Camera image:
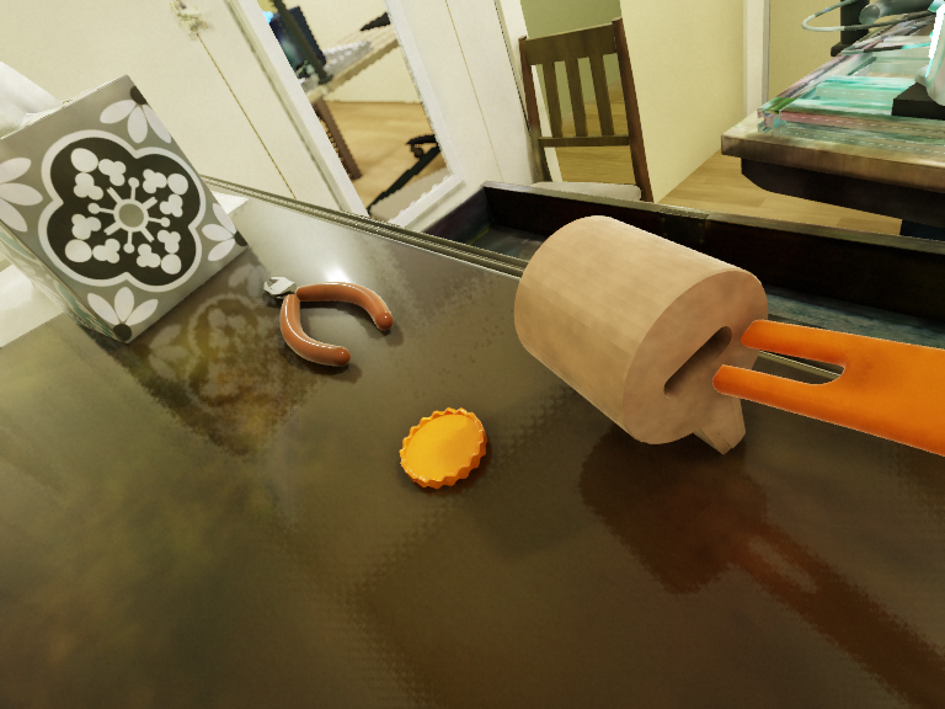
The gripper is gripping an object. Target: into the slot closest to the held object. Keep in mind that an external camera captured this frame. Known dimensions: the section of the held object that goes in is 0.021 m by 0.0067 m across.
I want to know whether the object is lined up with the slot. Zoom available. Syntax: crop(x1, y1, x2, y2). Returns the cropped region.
crop(510, 140, 910, 540)
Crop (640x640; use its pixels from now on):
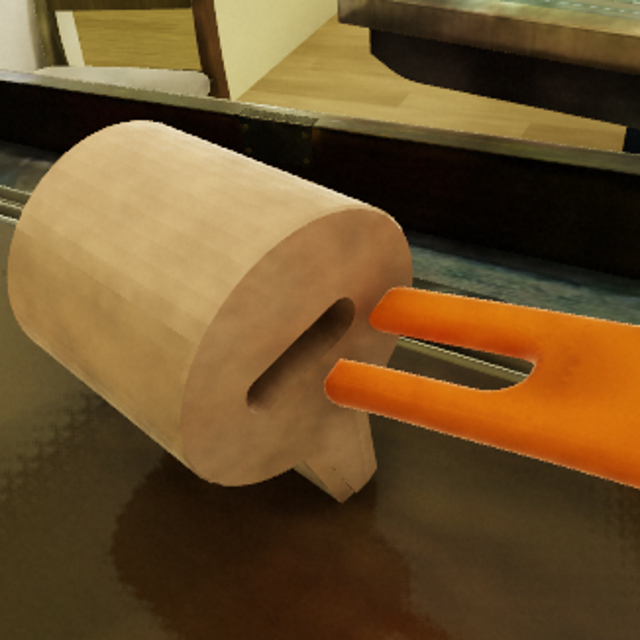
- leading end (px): [357, 342]
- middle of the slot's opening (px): [301, 356]
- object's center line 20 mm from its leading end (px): [494, 372]
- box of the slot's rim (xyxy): [246, 297, 354, 413]
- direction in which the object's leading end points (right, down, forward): [-0.48, -0.19, 0.86]
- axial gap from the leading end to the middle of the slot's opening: 4 mm
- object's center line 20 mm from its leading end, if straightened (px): [483, 410]
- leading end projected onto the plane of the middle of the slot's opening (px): [338, 332]
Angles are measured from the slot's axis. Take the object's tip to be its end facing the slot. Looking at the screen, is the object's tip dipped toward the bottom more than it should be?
Yes
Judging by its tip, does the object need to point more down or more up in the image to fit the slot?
up
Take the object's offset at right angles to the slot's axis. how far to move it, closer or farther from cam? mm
closer, 5 mm
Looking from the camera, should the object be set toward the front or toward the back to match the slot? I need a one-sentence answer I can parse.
It should be set toward the front.
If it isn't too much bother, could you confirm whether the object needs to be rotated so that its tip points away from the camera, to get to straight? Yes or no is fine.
No
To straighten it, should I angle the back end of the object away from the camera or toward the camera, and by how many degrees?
Away from the camera, 7 degrees
